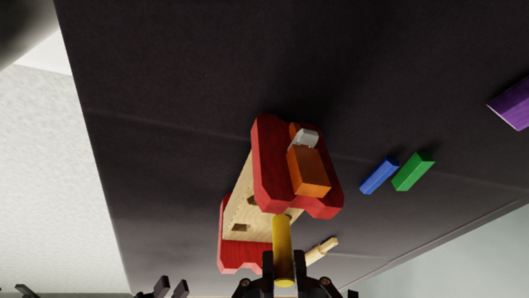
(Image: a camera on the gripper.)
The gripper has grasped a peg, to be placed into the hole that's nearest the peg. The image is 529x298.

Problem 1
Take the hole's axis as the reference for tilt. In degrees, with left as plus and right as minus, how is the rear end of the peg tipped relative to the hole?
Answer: +4°
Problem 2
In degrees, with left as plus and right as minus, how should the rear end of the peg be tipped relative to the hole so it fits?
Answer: -4°
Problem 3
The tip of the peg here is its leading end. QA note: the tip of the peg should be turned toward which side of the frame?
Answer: Left
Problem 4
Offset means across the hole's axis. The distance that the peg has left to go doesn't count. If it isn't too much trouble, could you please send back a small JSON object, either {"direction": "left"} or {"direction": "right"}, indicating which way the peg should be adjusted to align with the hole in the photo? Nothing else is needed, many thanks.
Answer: {"direction": "right"}
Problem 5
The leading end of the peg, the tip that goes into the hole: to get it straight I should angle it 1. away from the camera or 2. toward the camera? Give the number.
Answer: 2
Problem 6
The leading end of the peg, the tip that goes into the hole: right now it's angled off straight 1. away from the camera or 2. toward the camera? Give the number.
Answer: 1
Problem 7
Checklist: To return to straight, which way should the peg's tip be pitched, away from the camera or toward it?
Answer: The tip should be pitched 7° toward the camera.
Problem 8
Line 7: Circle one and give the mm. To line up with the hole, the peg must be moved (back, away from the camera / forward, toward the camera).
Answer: Back, away from the camera, 4.2 mm
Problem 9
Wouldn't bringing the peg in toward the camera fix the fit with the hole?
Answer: No
